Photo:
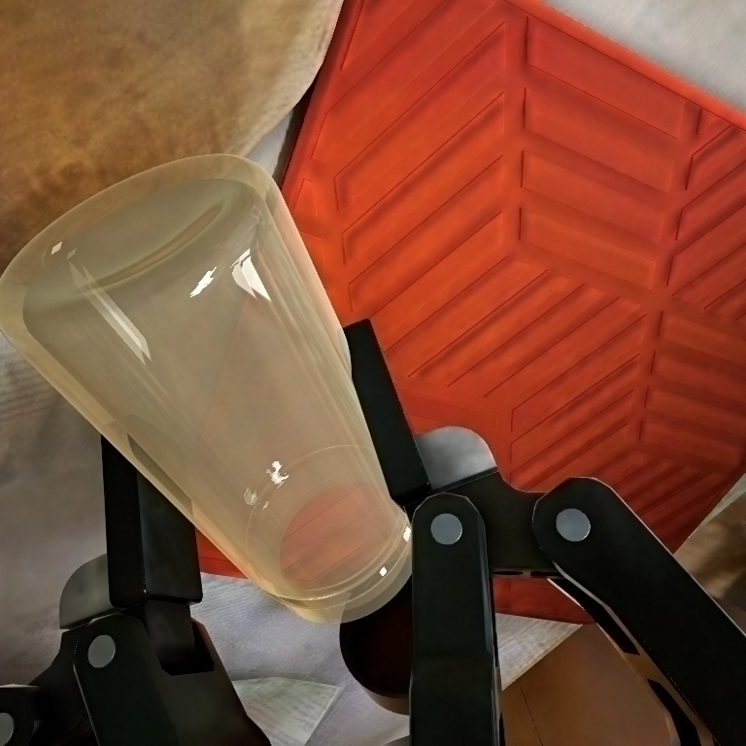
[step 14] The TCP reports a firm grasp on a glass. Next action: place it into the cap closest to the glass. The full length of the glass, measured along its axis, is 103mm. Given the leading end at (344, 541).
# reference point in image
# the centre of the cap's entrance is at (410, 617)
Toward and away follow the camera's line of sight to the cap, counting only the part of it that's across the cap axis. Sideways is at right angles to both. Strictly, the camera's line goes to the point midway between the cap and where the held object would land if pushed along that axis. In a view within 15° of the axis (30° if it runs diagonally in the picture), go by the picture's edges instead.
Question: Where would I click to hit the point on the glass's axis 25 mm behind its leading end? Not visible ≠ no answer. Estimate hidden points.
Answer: (310, 493)

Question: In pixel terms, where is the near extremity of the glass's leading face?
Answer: (380, 608)

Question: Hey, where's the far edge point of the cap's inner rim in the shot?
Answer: (381, 567)

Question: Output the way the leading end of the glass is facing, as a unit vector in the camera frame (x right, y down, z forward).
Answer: [0.29, 0.68, 0.67]

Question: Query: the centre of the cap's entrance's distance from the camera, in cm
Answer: 19.8 cm

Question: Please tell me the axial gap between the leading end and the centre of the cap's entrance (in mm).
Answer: 45

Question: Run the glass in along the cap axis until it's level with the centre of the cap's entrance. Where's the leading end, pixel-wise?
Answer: (394, 628)

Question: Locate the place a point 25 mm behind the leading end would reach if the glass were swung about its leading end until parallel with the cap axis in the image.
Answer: (308, 480)

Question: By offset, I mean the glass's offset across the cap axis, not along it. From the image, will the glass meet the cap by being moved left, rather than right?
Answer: No

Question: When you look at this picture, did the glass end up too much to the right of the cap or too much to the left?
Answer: left

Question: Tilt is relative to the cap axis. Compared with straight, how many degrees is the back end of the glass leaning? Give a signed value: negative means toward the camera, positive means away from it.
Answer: -10°

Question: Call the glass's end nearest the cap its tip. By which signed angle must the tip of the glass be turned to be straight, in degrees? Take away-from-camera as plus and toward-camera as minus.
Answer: -10°

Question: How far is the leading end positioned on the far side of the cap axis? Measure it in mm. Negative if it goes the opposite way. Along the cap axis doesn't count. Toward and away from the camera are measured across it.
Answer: 0
